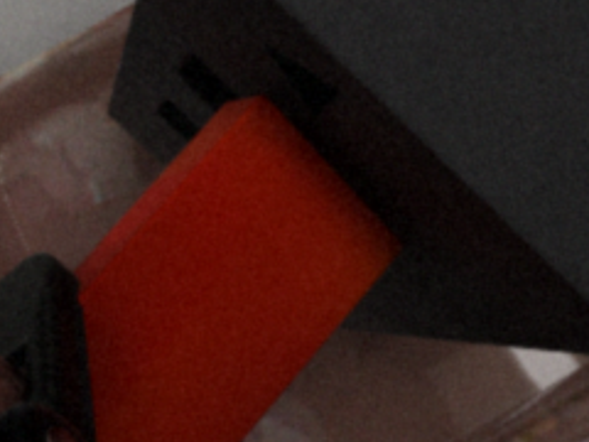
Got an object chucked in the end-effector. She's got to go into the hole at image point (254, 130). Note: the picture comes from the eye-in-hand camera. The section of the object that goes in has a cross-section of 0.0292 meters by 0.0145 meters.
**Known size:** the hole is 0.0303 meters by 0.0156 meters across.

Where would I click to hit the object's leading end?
(315, 171)
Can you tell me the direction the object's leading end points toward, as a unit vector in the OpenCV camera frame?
[0.65, -0.74, 0.13]
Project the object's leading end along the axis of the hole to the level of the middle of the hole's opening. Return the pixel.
(327, 158)
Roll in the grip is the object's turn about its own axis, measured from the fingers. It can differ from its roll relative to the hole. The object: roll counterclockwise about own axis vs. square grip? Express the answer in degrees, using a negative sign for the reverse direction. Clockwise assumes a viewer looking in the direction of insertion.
+9
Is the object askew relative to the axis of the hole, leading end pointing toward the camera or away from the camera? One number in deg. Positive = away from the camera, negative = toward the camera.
0
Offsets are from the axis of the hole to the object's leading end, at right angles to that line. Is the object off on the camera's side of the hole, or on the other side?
the camera's side
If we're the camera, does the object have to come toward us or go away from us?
away from us
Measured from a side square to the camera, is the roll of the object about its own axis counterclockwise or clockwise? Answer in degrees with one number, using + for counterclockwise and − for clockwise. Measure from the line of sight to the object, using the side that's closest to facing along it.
-19
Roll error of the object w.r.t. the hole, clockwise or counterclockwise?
clockwise
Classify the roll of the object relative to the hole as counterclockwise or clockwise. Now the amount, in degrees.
clockwise, 12 deg
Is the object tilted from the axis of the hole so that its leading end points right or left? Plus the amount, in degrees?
left, 1 deg
